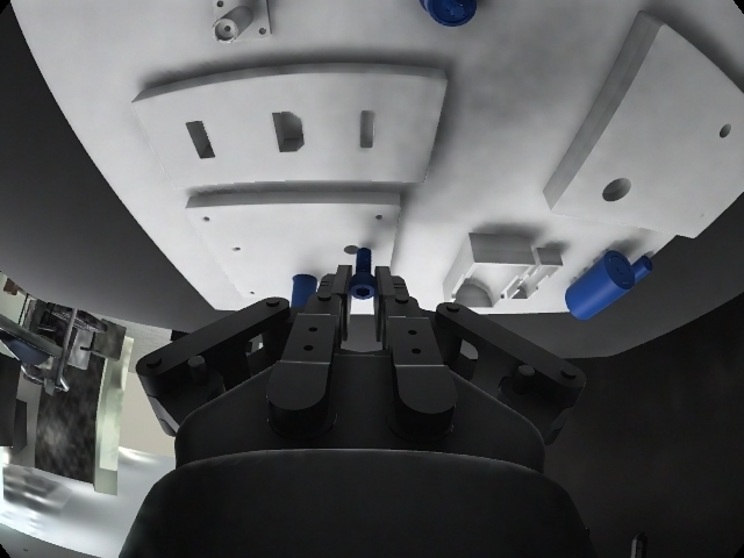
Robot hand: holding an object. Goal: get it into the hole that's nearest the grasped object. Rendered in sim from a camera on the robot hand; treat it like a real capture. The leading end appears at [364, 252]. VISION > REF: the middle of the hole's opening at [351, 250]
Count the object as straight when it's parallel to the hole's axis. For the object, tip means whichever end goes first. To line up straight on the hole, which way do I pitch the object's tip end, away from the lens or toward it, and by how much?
Toward the lens, 13°
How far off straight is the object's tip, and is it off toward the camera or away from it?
13°, away from the camera
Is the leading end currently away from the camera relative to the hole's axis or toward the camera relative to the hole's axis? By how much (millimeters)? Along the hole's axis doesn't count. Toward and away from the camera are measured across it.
Toward, 1.8 mm
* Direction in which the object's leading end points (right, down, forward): [0.00, -0.76, 0.65]
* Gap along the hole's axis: 2.4 mm
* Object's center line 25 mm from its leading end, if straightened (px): [363, 293]
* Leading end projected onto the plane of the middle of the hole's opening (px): [364, 248]
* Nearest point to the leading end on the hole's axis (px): [351, 253]
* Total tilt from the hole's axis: 13°
